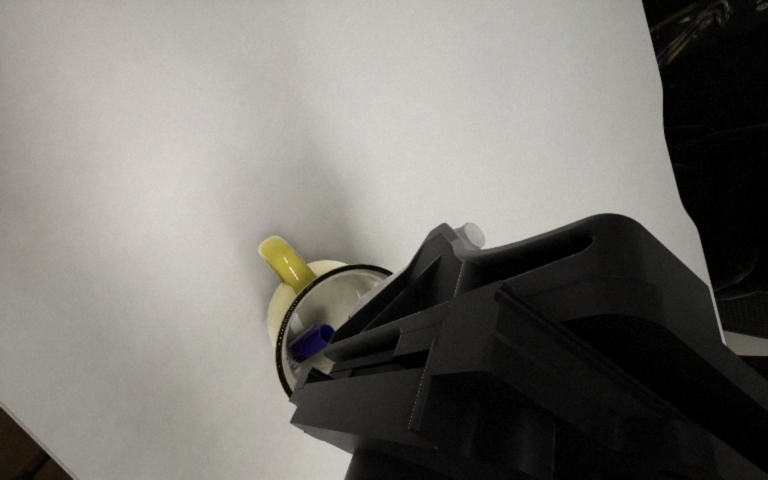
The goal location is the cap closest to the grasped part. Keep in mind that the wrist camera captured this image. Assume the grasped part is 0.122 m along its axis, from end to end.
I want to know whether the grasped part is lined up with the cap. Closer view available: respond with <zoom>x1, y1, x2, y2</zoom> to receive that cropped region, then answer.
<zoom>280, 290, 380, 390</zoom>
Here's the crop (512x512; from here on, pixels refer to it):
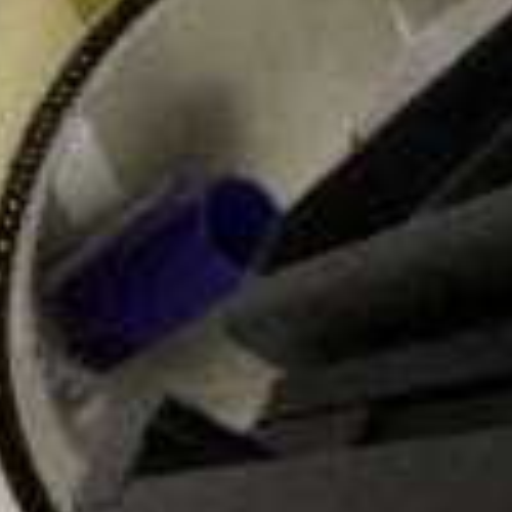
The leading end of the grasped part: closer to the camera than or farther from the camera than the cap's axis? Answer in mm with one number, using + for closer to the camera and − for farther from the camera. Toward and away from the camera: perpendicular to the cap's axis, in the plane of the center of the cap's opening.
-2.7
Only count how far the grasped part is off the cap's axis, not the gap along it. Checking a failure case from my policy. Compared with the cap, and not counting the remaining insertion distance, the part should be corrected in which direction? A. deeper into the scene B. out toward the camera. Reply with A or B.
B
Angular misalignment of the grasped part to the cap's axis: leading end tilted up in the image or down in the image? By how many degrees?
Unclear from this view: probably between 4° up and 29° down. A closer look or another angle would help.
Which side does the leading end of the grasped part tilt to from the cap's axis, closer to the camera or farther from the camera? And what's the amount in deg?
Unclear from this view: probably between 3° farther and 37° farther. A closer look or another angle would help.
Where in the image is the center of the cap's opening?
x=244, y=226
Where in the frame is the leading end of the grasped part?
x=355, y=150
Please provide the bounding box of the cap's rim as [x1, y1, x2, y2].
[205, 182, 281, 271]
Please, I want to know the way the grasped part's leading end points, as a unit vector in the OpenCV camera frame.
[-0.53, 0.48, 0.70]
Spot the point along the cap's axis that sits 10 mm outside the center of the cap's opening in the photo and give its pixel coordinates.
x=286, y=197
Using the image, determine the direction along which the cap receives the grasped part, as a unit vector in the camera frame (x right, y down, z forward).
[-0.67, 0.55, 0.50]
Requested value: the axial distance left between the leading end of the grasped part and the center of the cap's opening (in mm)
22.8
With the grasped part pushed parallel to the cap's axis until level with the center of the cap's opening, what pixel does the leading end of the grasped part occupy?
x=256, y=218
